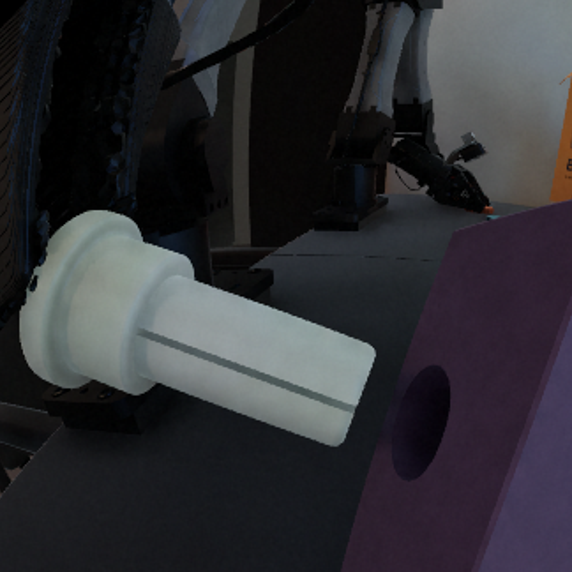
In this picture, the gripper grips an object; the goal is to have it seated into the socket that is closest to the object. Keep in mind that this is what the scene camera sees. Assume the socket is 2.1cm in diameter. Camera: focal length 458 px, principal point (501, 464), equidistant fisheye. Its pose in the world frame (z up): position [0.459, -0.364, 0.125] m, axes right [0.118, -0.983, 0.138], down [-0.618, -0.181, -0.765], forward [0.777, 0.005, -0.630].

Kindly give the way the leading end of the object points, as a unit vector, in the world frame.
[0.18, -0.92, -0.35]
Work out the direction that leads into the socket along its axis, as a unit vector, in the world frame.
[0.43, -0.80, -0.42]
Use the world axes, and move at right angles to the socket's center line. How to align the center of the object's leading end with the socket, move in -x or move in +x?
+x
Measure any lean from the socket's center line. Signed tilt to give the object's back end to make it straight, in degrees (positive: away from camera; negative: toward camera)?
-15.2°
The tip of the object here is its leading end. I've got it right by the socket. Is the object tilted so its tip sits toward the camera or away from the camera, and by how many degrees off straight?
Tip toward the camera, 15.2°
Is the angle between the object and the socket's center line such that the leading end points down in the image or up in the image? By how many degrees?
down, 4.6°
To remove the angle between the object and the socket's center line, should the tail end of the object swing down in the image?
yes
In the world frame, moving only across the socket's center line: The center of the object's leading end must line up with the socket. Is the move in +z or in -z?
-z
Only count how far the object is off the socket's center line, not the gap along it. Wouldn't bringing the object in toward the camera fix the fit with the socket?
No
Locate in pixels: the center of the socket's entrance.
(417, 421)
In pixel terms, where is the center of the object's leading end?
(358, 398)
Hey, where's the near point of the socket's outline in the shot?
(445, 430)
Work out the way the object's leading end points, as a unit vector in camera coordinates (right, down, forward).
[0.88, 0.32, 0.36]
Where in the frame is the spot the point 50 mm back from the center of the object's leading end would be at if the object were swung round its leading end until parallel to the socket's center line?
(25, 309)
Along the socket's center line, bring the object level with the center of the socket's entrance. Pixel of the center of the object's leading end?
(447, 423)
